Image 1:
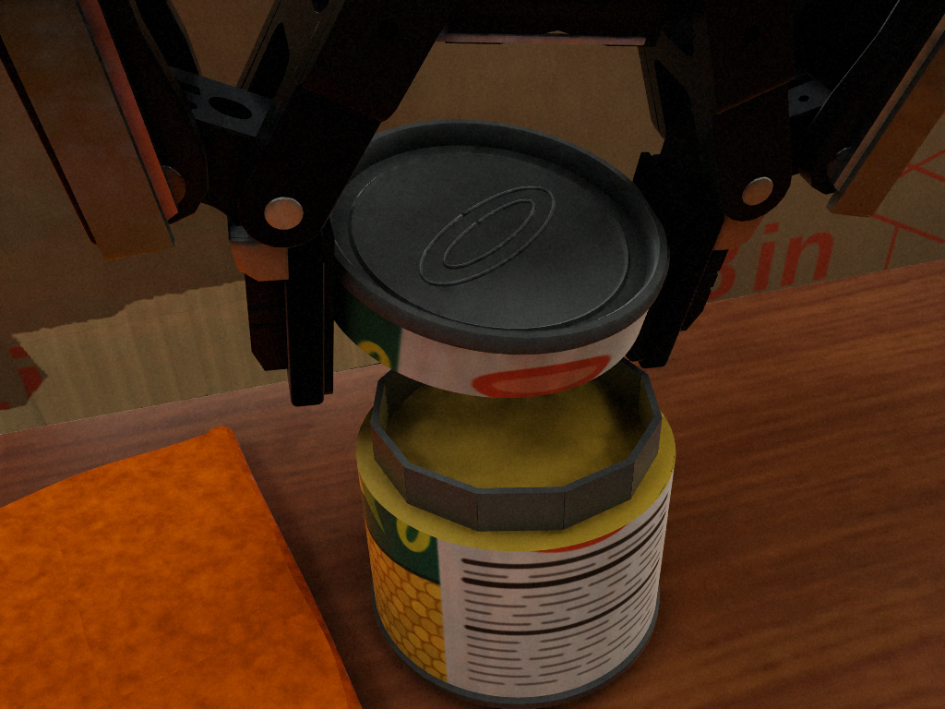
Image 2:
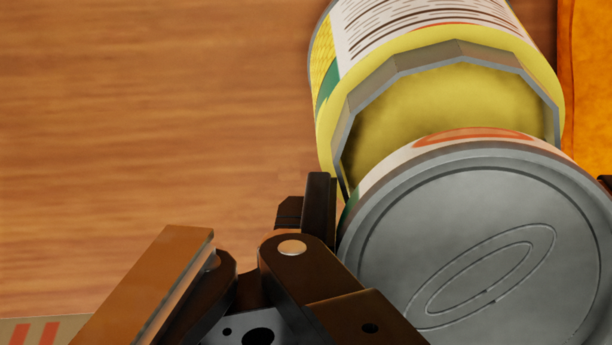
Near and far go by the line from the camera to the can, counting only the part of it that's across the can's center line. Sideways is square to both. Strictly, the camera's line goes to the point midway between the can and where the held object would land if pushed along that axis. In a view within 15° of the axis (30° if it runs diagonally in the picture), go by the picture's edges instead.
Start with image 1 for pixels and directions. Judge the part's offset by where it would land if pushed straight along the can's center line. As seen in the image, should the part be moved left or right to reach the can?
Right

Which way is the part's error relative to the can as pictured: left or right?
Left

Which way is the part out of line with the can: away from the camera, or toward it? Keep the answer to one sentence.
It is out of line away from the camera.

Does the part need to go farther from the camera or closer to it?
Closer to the camera, by 11 mm.

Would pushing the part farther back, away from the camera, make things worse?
Yes

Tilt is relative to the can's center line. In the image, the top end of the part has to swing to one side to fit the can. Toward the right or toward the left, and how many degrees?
Toward the left, 9.8°

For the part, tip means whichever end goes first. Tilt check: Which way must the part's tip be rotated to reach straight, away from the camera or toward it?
The tip must be rotated 14.0° toward the camera.

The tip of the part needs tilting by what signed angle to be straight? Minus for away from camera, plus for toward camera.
+14.0°
